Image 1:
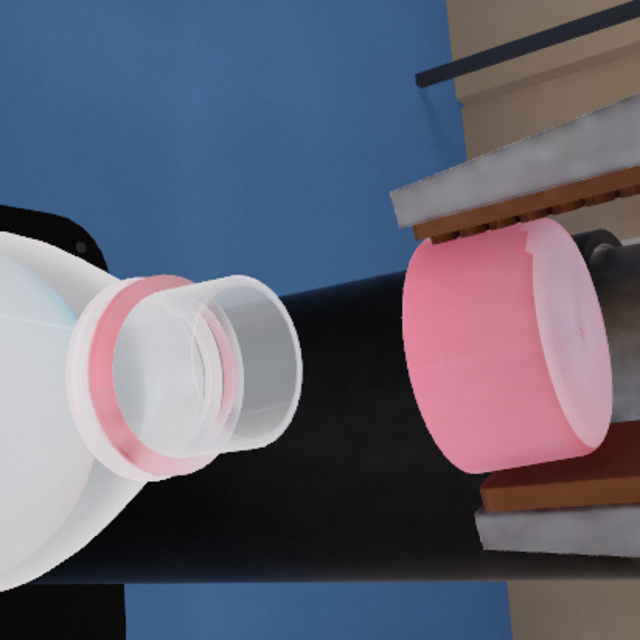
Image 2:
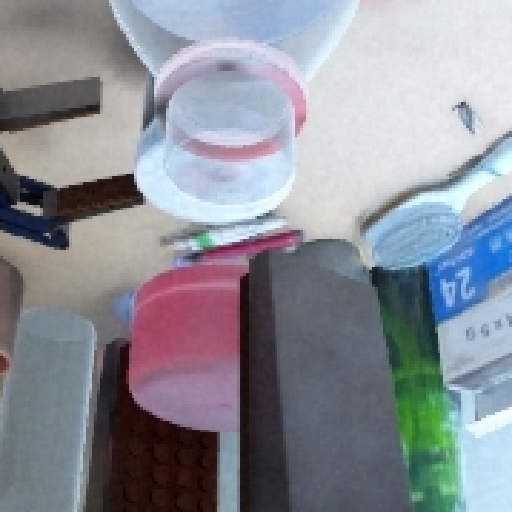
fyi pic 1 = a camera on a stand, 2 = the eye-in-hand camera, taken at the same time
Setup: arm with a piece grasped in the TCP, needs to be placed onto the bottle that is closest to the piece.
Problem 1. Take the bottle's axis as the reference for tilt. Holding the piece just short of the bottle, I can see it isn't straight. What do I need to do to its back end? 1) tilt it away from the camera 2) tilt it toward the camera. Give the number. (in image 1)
2
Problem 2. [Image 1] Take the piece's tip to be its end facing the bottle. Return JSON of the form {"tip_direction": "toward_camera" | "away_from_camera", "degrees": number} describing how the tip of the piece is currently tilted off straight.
{"tip_direction": "toward_camera", "degrees": 2}
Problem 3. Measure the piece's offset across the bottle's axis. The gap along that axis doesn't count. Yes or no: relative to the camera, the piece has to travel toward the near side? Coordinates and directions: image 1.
Yes
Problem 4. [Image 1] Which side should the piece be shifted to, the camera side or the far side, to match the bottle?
The camera side, 2.7 mm.
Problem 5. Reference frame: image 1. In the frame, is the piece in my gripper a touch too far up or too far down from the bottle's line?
down
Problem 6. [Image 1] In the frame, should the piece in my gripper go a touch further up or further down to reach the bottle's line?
up
